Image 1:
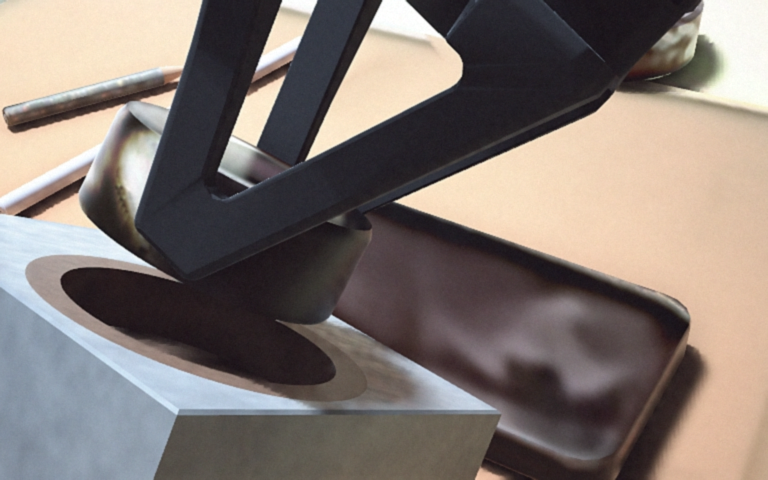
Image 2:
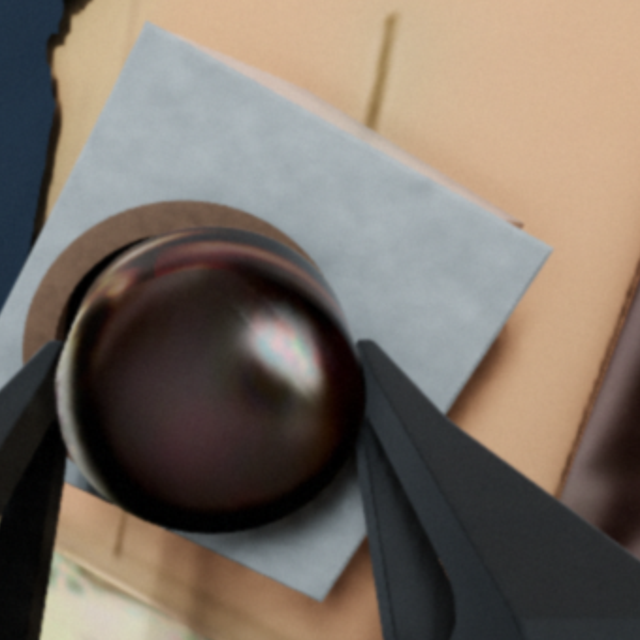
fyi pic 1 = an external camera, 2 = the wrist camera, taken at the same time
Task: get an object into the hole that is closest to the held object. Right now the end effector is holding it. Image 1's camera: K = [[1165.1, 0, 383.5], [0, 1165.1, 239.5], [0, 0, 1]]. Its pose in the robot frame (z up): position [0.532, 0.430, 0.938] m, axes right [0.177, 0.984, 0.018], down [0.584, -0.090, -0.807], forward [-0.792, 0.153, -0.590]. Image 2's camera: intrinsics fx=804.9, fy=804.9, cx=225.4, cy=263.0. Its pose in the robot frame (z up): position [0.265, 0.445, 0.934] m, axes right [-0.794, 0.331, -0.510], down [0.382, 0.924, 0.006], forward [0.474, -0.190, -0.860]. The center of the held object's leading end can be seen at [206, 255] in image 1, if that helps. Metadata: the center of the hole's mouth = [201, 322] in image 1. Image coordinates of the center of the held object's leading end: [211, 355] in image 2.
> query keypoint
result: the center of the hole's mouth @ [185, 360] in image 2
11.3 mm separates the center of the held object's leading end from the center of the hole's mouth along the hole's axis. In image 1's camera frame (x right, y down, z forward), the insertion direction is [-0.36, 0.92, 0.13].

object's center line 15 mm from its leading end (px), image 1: [240, 187]
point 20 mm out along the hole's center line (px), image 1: [237, 225]
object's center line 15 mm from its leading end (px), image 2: [210, 395]
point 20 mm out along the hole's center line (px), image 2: [181, 399]
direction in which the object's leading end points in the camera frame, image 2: [-0.01, -0.36, 0.93]
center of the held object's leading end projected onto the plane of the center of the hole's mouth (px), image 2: [211, 335]
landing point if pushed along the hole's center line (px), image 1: [186, 308]

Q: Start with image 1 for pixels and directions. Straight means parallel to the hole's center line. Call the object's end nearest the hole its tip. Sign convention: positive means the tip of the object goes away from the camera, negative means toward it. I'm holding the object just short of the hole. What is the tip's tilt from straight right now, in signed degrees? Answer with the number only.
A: 2

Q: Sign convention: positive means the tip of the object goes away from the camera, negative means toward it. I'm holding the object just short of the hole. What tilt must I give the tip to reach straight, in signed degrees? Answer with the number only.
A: -2

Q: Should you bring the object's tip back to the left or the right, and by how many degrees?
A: The right, 7°

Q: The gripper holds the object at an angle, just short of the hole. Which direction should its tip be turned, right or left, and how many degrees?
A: Right, 7 degrees

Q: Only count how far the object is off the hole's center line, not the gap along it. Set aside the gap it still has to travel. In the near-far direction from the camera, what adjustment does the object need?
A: Move it nearer the camera.

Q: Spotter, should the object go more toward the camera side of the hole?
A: Yes

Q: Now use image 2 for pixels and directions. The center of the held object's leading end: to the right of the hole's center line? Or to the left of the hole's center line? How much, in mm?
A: right, 5.2 mm
